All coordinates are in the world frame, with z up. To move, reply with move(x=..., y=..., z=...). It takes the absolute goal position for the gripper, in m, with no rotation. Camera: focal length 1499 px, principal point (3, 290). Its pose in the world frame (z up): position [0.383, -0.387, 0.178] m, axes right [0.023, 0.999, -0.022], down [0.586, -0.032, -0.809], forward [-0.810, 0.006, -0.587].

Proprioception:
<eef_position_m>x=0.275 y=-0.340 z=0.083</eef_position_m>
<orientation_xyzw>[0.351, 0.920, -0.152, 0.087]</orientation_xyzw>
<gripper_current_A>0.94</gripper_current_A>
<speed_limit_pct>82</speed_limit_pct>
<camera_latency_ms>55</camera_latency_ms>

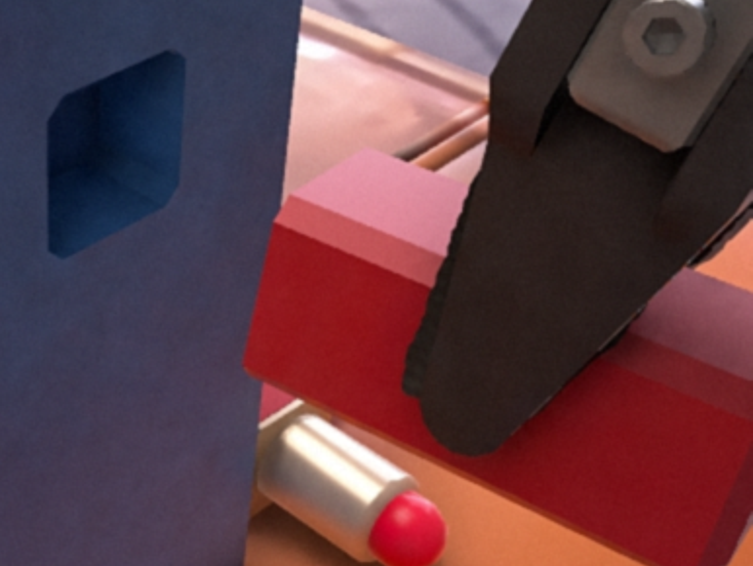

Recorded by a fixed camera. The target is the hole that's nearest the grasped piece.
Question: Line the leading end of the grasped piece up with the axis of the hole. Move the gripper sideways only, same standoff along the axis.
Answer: move(x=0.275, y=-0.340, z=0.083)
